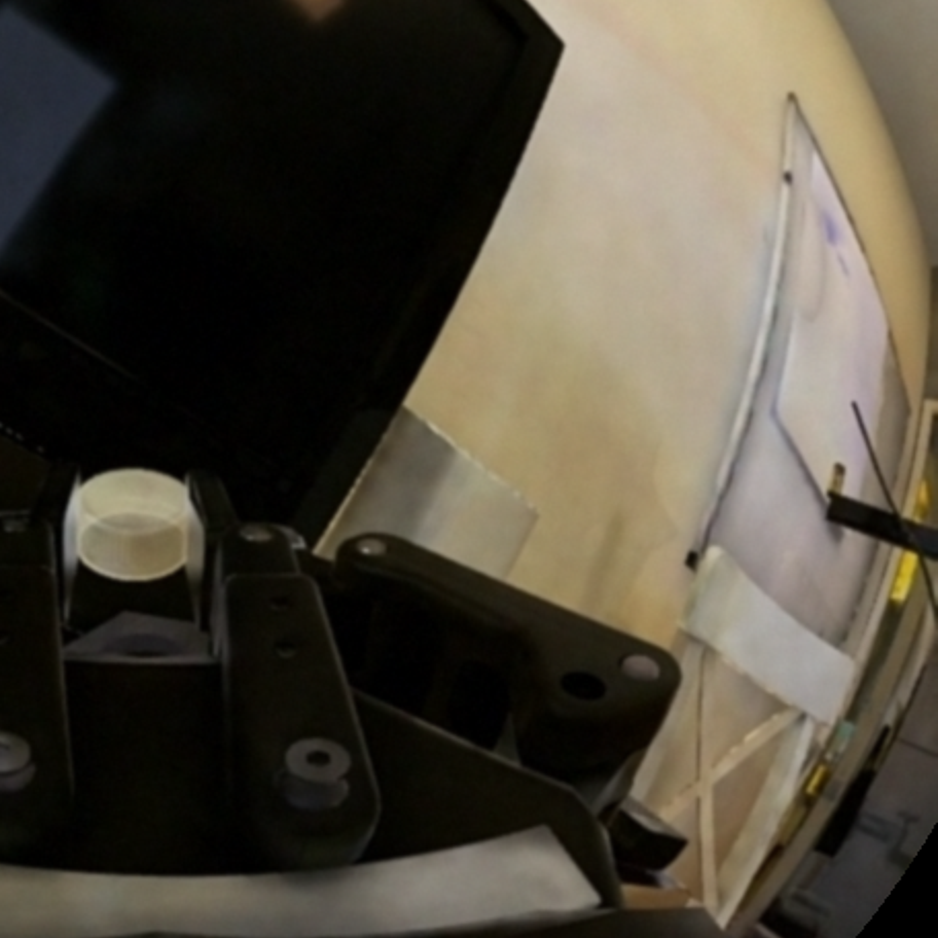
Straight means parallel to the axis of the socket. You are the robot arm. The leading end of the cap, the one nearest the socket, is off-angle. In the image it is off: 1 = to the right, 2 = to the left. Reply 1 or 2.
2
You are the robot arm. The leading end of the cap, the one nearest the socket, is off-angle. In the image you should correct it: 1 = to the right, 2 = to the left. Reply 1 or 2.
1
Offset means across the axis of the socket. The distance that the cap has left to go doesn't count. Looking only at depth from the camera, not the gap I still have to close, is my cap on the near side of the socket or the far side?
It's on the near side.
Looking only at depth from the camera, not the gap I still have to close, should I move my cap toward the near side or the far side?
Toward the far side.
